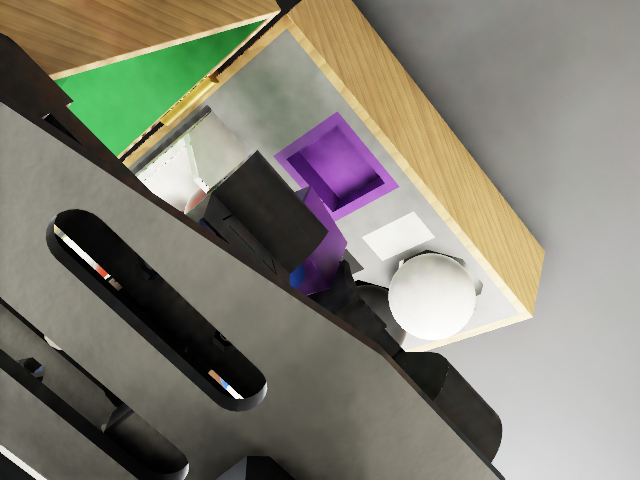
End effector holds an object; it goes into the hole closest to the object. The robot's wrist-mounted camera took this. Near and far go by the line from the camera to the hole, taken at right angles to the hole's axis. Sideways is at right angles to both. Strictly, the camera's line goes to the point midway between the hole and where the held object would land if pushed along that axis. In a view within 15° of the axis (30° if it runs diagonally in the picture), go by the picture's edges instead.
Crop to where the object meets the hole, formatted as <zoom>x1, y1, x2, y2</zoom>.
<zoom>220, 60, 470, 310</zoom>
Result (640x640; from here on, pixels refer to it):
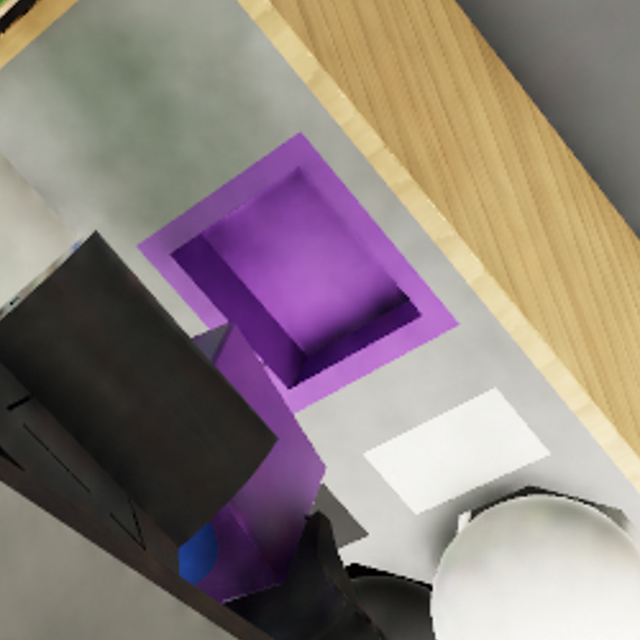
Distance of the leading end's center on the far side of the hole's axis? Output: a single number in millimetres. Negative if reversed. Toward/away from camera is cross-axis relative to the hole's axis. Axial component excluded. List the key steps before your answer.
Leading end at [205, 424], hole at [294, 284]
Gap along the axis ≈ 30.9 mm
Pushed straight in, it lands at [296, 284]
Its miss has a component of 0.9 px to the near side
Scale that way ≈ 5.98 px/mm
Offset = 0.9 / 5.98 = 0.2 mm
So: -0.2
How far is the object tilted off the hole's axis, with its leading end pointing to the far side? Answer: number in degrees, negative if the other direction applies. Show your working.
If it were straight, the object would be seen about 45° from end-on
It's seen about 38° from end-on
Its tail end leans 45 - 38 = 7° to the near side, so its leading end points to the far side
So: 7
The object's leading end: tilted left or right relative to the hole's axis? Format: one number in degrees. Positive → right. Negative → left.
-4
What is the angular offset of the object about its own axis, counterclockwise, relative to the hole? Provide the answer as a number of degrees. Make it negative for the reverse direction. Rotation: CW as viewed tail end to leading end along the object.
-10
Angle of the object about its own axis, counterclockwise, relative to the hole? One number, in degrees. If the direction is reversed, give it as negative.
-10
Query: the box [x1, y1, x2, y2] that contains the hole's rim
[169, 166, 424, 390]
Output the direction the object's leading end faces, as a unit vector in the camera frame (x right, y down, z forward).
[0.25, -0.57, 0.79]
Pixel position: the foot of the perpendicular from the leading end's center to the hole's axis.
[203, 423]
